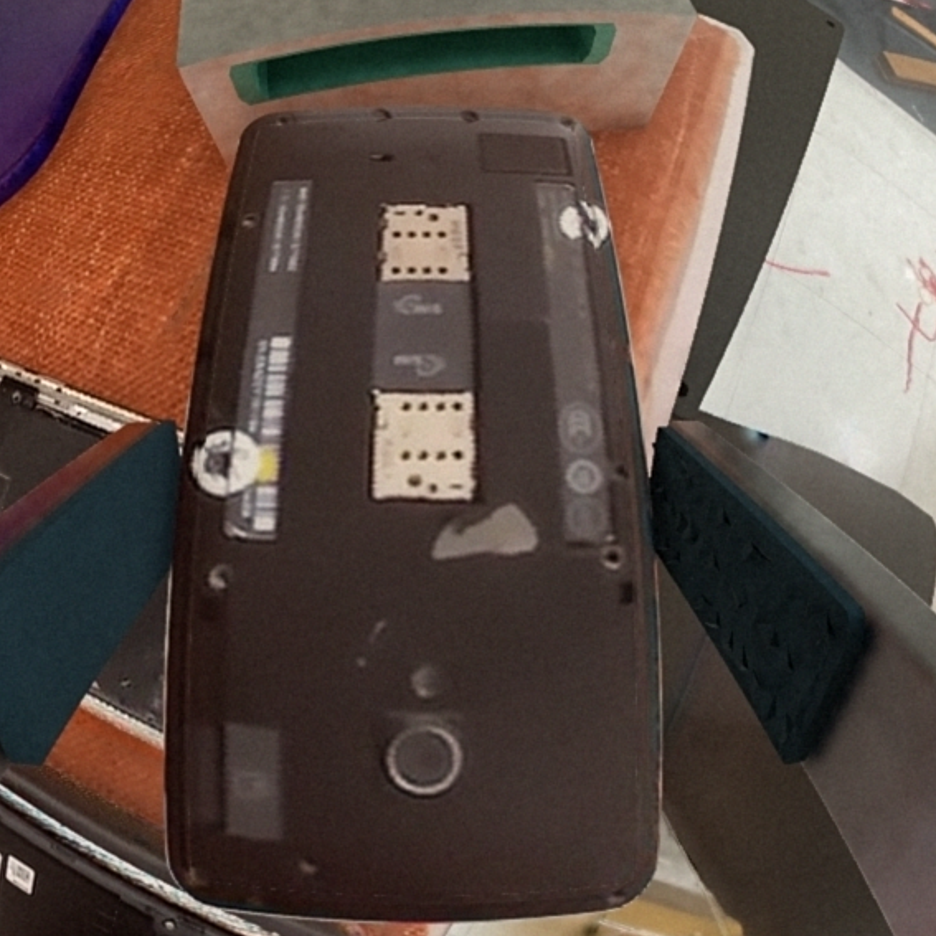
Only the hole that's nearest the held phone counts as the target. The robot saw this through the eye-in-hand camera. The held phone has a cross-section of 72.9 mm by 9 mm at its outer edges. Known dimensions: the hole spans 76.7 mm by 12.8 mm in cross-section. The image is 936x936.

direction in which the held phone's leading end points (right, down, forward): [0.00, -0.96, 0.29]
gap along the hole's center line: 16 mm
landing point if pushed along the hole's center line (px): (403, 68)
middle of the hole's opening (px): (427, 54)
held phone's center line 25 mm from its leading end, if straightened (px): (434, 213)
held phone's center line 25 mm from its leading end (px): (414, 203)

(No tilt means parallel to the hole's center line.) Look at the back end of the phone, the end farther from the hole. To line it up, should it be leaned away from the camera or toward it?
Away

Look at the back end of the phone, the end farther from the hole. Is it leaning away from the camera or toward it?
Toward it
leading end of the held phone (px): (414, 118)
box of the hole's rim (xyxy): [248, 25, 598, 100]

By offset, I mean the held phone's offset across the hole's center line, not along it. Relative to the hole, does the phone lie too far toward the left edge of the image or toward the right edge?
It lies too far toward the left edge.

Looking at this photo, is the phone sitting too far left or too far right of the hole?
It's sitting too far left.

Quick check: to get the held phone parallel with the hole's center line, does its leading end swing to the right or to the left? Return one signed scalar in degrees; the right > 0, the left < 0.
-7

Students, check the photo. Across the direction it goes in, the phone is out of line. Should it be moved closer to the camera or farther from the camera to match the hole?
Closer

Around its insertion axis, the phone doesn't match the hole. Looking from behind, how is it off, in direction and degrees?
Clockwise by 2°

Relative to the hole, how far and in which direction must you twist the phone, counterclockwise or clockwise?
Twist it 2° counterclockwise.
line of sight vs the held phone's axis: 41 degrees

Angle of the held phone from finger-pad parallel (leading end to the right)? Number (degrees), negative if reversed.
0
